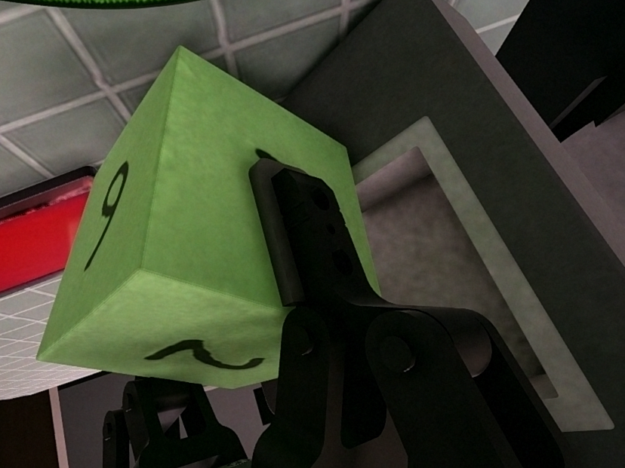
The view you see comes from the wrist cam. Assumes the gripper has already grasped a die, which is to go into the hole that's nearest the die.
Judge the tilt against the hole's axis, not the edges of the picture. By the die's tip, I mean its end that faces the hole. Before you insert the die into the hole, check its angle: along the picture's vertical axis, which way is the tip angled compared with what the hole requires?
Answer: Down
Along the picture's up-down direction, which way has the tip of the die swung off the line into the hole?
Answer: Downward
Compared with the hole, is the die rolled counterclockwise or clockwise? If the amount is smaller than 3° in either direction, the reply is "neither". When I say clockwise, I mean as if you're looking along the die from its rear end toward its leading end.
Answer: neither
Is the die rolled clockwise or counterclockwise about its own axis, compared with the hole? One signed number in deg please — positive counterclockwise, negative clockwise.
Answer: +1
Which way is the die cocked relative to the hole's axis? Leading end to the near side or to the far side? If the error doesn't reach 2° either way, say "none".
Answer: Near side
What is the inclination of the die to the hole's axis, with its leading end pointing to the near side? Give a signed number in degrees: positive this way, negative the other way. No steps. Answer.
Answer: +2
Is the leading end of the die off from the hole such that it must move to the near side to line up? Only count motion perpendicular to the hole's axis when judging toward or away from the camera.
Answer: Yes
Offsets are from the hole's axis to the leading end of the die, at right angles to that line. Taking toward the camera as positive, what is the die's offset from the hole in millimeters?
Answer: -22.4 mm
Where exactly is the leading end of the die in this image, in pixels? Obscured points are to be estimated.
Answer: (291, 269)
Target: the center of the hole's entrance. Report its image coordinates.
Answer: (372, 292)
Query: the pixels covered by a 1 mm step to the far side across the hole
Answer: 2.5
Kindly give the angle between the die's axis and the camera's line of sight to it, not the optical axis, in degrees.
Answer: 51°
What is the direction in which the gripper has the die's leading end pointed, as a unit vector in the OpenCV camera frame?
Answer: [0.81, 0.37, 0.46]
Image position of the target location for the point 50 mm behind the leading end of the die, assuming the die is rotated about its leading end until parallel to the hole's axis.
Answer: (171, 279)
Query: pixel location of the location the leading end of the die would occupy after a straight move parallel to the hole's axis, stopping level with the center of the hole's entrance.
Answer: (317, 267)
